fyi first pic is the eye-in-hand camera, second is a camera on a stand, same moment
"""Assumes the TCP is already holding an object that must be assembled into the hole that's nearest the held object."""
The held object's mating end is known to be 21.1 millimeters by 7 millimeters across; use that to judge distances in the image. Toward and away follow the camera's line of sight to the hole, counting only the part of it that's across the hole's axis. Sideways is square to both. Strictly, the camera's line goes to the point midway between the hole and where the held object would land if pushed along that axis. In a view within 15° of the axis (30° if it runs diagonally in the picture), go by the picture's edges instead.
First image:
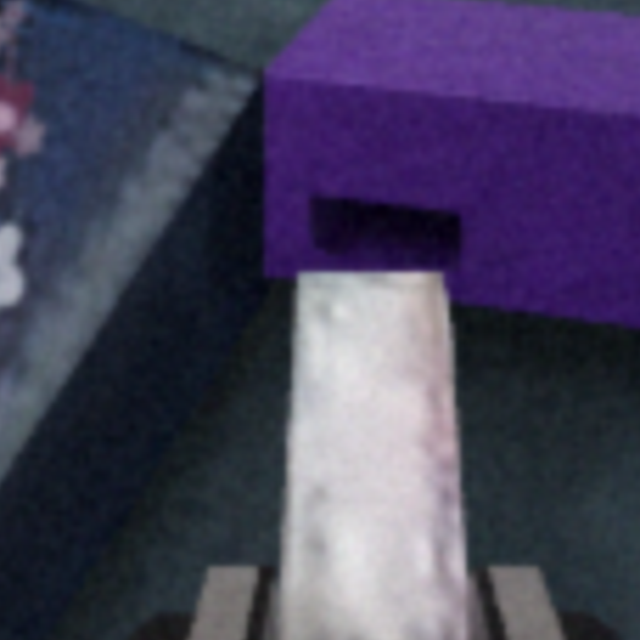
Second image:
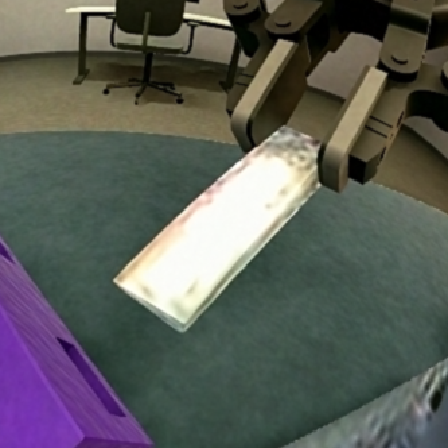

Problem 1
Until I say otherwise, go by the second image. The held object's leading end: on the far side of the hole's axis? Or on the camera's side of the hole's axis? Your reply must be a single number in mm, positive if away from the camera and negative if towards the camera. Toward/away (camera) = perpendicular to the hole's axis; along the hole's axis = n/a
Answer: 1

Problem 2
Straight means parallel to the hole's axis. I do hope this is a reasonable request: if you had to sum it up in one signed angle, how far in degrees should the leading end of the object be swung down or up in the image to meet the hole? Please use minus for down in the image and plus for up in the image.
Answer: +5°

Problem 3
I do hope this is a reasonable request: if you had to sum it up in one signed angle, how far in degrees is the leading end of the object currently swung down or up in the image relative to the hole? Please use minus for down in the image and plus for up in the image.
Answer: -5°

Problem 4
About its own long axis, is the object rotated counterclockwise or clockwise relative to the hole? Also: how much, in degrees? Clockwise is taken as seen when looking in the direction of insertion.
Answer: 1 degree counterclockwise

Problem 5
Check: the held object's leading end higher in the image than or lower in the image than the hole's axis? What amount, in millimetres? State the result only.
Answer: 2 mm higher

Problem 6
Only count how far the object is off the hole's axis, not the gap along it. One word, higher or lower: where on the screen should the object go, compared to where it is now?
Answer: lower

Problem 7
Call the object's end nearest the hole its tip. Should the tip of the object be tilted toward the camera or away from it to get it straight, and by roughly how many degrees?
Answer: Away from the camera, 18°

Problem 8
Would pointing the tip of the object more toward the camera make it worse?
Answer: Yes
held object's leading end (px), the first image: x=372, y=291
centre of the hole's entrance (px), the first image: x=385, y=233
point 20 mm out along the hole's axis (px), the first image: x=353, y=292
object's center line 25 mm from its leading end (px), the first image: x=371, y=422
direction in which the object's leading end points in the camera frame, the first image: [0.01, -0.63, 0.78]
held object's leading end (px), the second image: x=147, y=309
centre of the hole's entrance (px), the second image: x=89, y=376
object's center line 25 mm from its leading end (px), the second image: x=214, y=238
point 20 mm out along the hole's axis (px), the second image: x=157, y=313
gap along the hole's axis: 19 mm
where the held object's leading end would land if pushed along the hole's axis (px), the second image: x=84, y=368
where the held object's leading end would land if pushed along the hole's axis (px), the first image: x=401, y=235

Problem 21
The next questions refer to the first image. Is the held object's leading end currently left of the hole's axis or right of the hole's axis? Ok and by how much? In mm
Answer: 2 mm right

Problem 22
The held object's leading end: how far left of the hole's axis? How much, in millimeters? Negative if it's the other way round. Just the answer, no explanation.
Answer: -2
